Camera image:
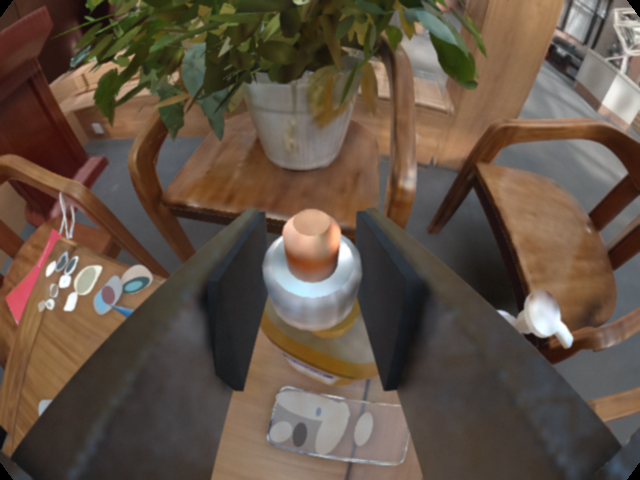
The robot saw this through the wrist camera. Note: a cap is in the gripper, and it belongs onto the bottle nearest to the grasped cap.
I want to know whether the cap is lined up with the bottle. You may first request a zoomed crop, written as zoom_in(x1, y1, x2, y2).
zoom_in(210, 180, 400, 370)
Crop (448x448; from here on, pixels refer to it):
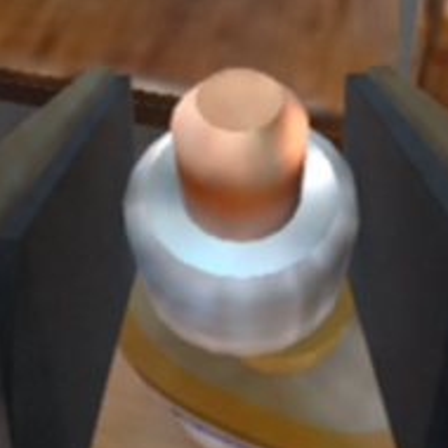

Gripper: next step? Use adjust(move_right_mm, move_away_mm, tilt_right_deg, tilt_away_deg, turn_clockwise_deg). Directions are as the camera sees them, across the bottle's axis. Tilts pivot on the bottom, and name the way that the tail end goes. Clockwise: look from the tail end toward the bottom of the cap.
adjust(6.9, 1.3, 1, -7, 0)
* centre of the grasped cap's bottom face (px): x=243, y=260
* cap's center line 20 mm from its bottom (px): x=241, y=185
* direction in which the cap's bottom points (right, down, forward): [-0.01, 0.63, 0.78]
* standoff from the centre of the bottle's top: 14.5 mm
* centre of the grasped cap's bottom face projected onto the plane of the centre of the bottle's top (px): x=244, y=291
